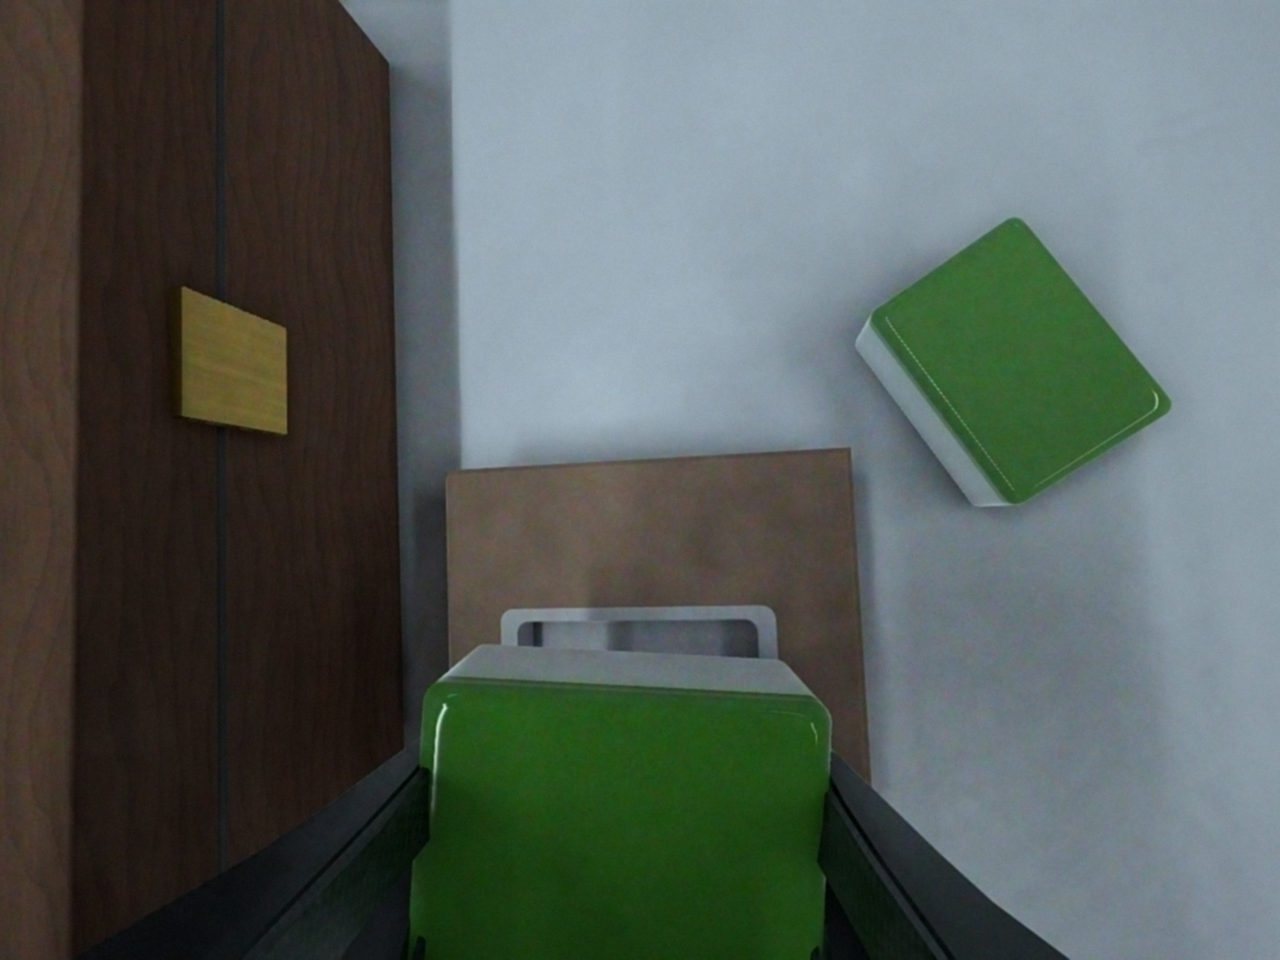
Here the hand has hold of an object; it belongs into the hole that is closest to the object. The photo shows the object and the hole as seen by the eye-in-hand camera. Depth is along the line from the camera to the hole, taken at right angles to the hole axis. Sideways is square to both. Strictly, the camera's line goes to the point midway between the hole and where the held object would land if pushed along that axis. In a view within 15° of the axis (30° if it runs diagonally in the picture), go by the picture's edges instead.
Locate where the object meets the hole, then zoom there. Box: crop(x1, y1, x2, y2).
crop(360, 410, 910, 960)
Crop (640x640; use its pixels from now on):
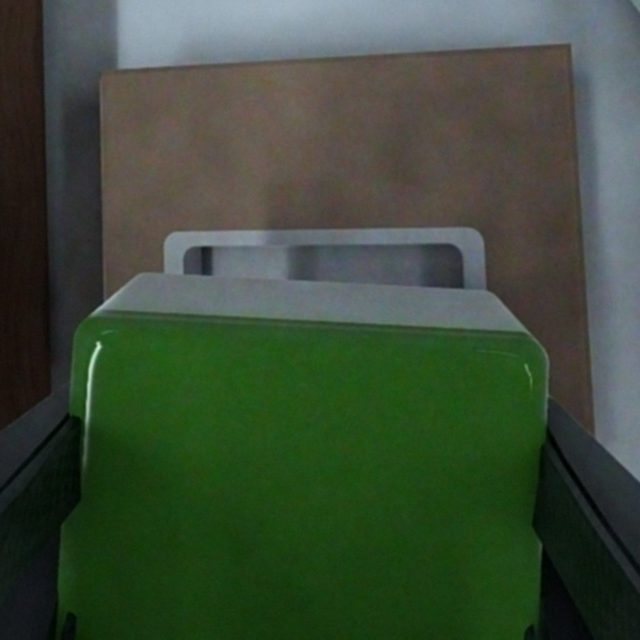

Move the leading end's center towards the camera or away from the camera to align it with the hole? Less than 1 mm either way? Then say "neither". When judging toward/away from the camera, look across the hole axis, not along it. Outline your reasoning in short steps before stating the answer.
Leading end at (308, 411), hole at (321, 350)
Gap along the axis ≈ 32.9 mm
Pushed straight in, it lands at (344, 343)
Its miss has a component of 18.8 px towards the camera
Scale that way ≈ 5.3 px/mm
Offset = 18.8 / 5.3 = 3.5 mm
So: Away

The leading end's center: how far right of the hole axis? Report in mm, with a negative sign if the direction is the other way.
+3.0

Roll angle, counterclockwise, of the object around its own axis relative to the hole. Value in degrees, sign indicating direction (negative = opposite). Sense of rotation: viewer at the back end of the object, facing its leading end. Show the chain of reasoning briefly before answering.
Across its leading end, its midline runs from (127, 401) to (491, 420)
Matched to the hole, that would run from (126, 418) to (491, 403)
So it's rolled about 5° clockwise
So: -5

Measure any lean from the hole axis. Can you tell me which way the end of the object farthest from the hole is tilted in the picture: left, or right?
Right

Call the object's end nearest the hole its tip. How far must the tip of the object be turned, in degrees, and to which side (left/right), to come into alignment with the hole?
9 degrees, right
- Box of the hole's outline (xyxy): [182, 243, 473, 464]
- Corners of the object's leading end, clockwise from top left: (135, 269), (496, 288), (485, 554), (118, 534)
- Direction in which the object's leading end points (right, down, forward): [0.00, 0.04, 1.00]
